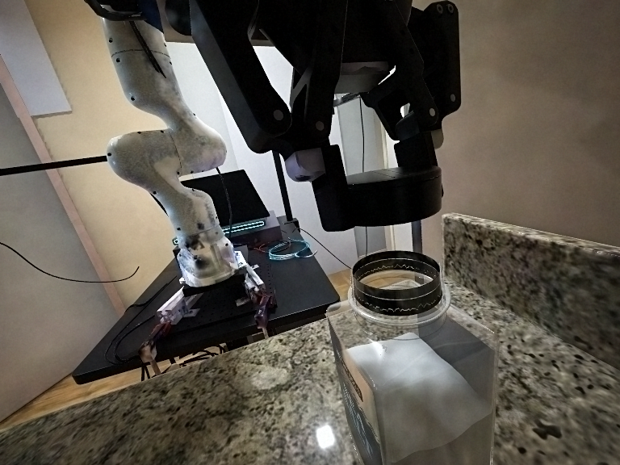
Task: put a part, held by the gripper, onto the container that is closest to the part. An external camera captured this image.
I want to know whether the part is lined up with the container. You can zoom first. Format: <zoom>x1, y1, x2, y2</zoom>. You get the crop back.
<zoom>290, 120, 500, 330</zoom>
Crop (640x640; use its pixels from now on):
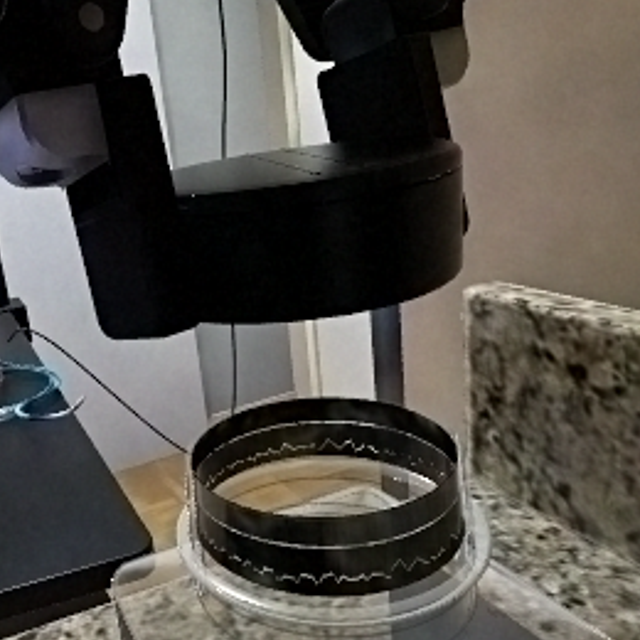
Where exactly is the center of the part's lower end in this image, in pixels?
(286, 275)
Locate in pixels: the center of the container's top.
(316, 448)
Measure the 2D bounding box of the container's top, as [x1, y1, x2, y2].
[183, 394, 466, 521]
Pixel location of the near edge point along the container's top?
(324, 522)
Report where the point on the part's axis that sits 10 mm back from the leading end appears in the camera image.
(281, 219)
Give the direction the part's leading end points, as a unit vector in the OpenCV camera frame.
[0.17, 0.94, 0.29]
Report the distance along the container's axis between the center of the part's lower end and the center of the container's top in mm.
32.6 mm
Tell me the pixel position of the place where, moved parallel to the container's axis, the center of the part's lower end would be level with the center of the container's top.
(302, 442)
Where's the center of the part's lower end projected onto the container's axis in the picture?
(300, 278)
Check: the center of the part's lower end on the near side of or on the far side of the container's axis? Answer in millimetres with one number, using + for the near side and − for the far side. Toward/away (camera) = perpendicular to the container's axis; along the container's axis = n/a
-2.7
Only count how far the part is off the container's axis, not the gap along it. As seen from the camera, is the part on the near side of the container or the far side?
far
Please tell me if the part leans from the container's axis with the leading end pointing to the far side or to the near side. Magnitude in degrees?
1 degree to the near side
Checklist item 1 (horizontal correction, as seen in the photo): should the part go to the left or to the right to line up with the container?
Right
